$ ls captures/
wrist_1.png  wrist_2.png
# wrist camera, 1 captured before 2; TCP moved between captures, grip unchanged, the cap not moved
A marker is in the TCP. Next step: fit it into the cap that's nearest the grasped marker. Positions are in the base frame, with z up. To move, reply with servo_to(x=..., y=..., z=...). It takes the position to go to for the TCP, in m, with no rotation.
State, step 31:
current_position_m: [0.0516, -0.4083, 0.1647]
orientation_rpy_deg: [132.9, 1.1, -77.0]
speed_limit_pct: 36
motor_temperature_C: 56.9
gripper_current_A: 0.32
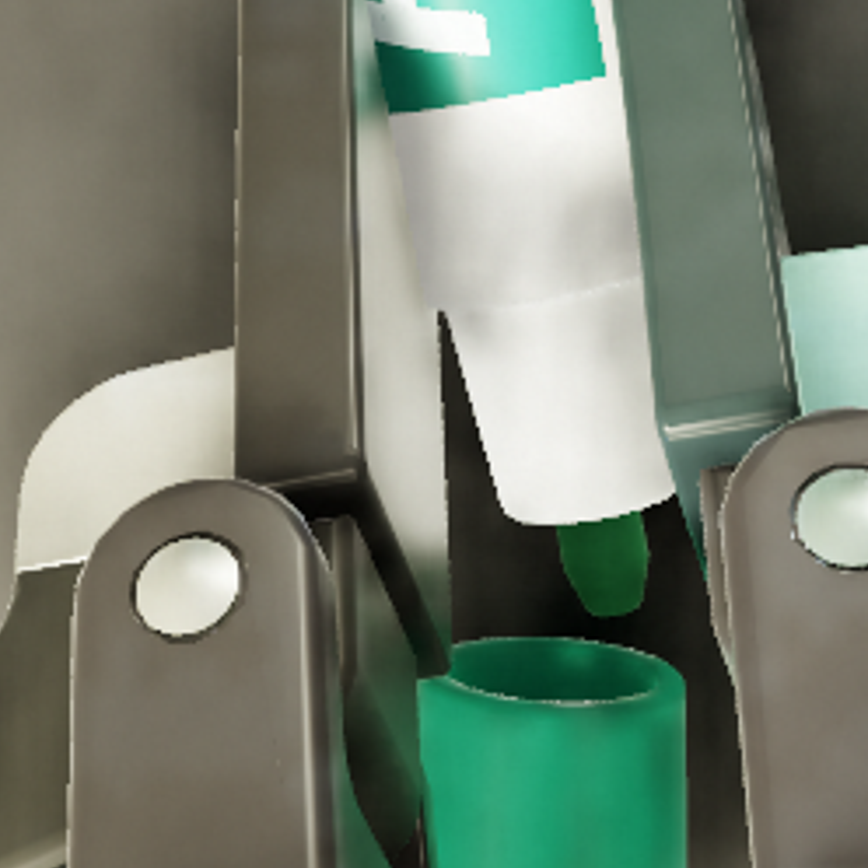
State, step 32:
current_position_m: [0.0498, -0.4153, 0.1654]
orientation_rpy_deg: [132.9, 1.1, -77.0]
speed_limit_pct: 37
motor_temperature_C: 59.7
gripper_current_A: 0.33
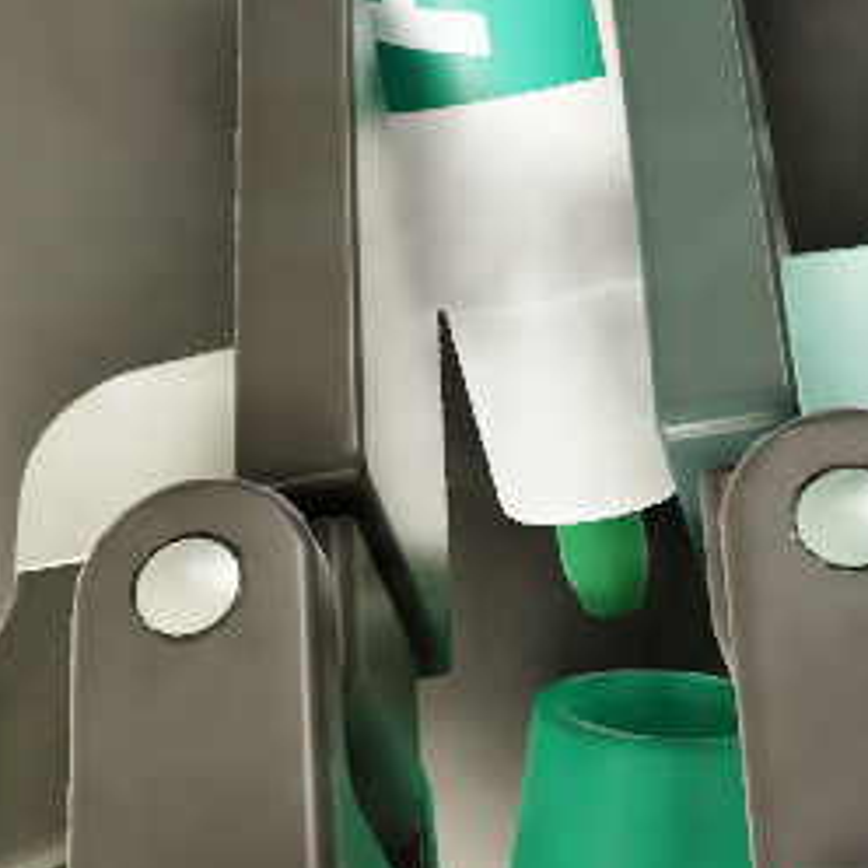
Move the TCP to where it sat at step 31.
servo_to(x=0.0516, y=-0.4083, z=0.1647)
